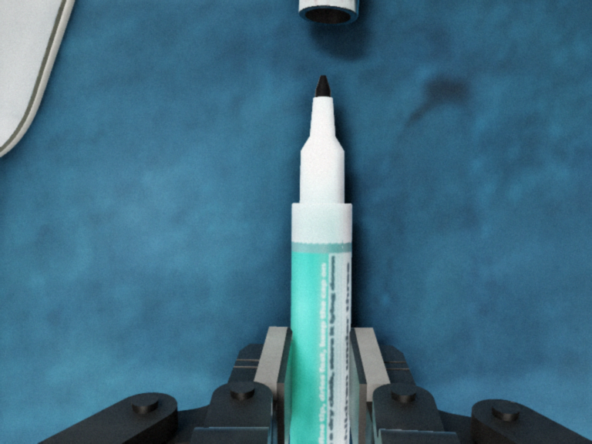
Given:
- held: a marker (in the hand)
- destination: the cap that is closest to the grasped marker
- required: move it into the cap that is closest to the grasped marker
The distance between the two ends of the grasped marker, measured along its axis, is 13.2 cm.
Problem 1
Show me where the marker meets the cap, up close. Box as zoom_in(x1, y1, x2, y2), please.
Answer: zoom_in(230, 0, 460, 230)
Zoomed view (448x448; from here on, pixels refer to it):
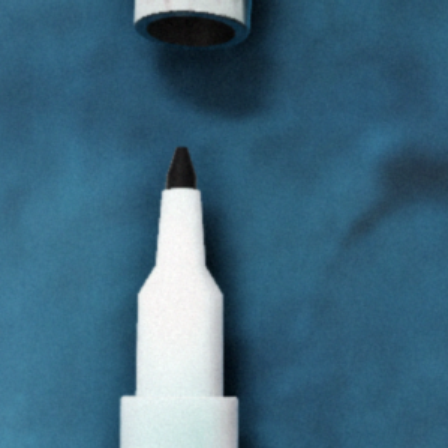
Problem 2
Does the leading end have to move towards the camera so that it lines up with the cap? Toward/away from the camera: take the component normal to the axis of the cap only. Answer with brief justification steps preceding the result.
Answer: Leading end at (181, 147), cap at (190, 31)
Gap along the axis ≈ 16.4 mm
Pushed straight in, it lands at (190, 26)
Its miss has a component of 4.9 px towards the camera
Scale that way ≈ 2.44 px/mm
Offset = 4.9 / 2.44 = 2.0 mm
Answer: no
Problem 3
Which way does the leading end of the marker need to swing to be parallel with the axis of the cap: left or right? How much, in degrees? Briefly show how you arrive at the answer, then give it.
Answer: Leading end at (181, 147)
30 mm back along its center line: (179, 367)
If it were straight, that would be at (165, 367)
The difference has a component of 13.8 px right
At about 7.24 px/mm, that's 13.8 / 7.24 = 1.9 mm
Its rear end leans asin(1.9 / 30) = 4° that way, so its leading end points left
Answer: right, 4°
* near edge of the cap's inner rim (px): (192, 16)
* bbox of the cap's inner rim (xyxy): [146, 16, 235, 46]
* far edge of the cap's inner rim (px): (189, 46)
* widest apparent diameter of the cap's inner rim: 90 px
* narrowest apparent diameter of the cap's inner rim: 30 px
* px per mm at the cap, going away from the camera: 2.4
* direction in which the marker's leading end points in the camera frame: [0.01, -1.00, -0.03]
